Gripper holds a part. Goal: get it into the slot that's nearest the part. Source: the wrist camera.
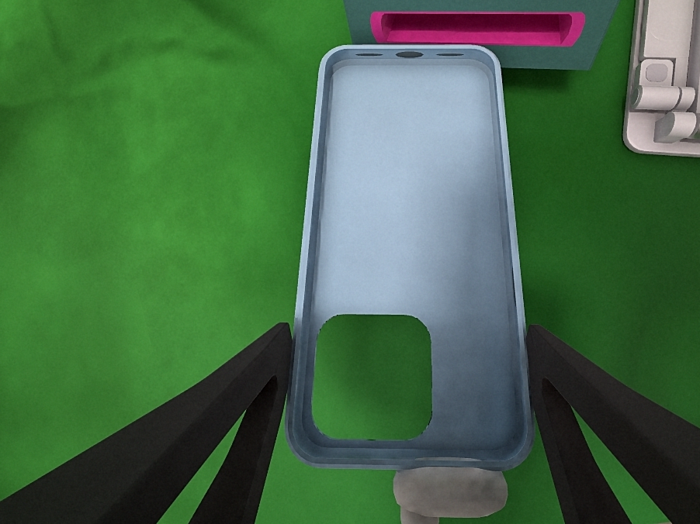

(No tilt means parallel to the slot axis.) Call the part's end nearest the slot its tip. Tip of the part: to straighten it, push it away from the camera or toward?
Away
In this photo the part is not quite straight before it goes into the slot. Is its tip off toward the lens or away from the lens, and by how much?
Toward the lens, 11°
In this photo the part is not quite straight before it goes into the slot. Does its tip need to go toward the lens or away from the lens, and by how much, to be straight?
Away from the lens, 11°
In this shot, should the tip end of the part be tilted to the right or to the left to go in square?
It should be tilted to the right.
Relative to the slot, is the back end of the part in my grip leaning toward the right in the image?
Yes
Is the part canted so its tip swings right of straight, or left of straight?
Left
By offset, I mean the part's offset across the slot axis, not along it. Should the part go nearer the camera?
Yes
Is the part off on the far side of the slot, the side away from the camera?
Yes
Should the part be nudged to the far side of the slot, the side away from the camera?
No
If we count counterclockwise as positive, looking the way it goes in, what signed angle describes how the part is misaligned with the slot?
-6°
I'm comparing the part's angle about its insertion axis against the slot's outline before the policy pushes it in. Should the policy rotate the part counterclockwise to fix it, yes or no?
Yes.
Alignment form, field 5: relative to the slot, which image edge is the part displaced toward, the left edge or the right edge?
Left edge
